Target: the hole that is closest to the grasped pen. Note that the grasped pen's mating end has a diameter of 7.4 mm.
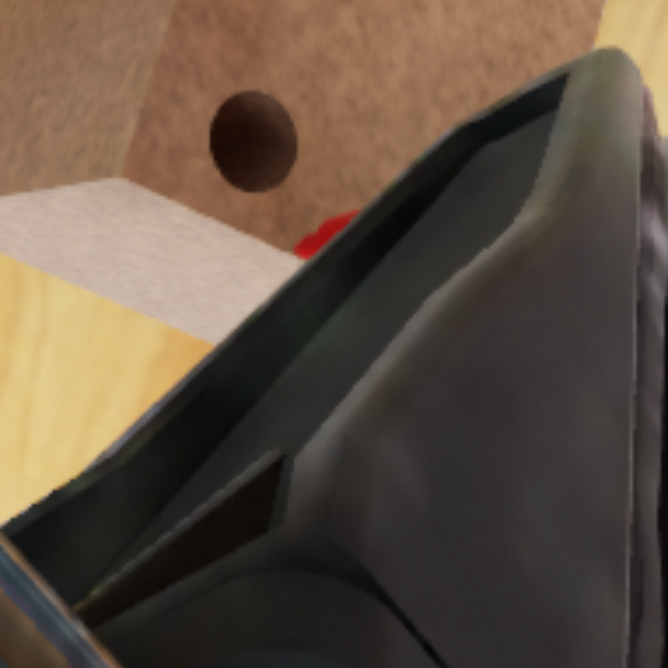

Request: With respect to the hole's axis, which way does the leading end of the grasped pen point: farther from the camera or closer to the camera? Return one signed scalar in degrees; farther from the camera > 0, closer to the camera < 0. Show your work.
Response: If it were straight, the grasped pen would be seen about 33° from end-on
It's seen about 37° from end-on
Its back end leans 37 - 33 = 4° farther from the camera, so its leading end points closer to the camera
Answer: -4

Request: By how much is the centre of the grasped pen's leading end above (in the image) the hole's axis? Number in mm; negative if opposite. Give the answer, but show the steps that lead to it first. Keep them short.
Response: Leading end at [299, 249], hole at [253, 141]
Gap along the axis ≈ 1.9 mm
Pushed straight in, it lands at [286, 250]
Its miss has a component of 112.1 px down in the image
Scale that way ≈ 12.67 px/mm
Offset = 112.1 / 12.67 = 8.8 mm
Answer: -8.8

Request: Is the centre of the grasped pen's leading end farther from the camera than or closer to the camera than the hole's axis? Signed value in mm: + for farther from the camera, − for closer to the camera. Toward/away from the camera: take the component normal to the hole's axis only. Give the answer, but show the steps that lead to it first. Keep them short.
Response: Leading end at [299, 249], hole at [253, 141]
Gap along the axis ≈ 1.9 mm
Pushed straight in, it lands at [286, 250]
Its miss has a component of 16.7 px farther from the camera
Scale that way ≈ 10.73 px/mm
Offset = 16.7 / 10.73 = 1.6 mm
Answer: +1.6

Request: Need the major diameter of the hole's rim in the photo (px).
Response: 103 px

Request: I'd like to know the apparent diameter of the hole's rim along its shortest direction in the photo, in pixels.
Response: 87 px

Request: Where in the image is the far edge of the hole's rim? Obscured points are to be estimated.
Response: [296, 136]

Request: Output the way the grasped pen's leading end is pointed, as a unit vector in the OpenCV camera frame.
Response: [-0.54, 0.07, 0.84]
